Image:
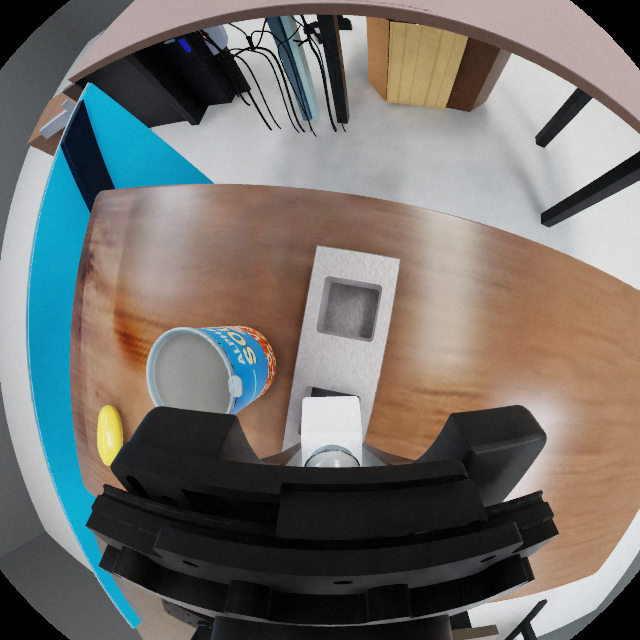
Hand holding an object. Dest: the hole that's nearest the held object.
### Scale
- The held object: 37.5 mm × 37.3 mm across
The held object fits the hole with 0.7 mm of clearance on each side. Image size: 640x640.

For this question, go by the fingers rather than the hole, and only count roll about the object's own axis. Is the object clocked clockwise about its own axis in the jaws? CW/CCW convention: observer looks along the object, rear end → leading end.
No

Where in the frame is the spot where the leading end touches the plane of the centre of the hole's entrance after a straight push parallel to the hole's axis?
(331, 419)

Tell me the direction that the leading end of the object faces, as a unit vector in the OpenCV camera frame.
[0.03, -0.03, 1.00]

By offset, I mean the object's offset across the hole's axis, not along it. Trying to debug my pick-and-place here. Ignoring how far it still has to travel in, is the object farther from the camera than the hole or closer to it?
Farther

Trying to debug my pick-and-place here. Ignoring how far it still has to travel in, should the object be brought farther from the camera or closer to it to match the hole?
Closer

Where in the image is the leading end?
(331, 421)

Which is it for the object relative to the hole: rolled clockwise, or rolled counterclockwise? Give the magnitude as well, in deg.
Counterclockwise, 12 degrees

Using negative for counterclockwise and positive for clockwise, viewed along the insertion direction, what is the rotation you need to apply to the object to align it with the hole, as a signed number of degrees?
+12°

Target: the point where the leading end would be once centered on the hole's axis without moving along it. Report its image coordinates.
(327, 418)

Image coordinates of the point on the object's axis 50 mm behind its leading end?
(332, 457)

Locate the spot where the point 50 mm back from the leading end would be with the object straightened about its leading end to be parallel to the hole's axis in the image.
(320, 454)

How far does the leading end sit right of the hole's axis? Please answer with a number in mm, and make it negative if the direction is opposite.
2.8

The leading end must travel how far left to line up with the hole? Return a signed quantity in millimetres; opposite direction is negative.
2.8

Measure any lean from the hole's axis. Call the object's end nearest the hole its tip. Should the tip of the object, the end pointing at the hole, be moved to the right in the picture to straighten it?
Yes
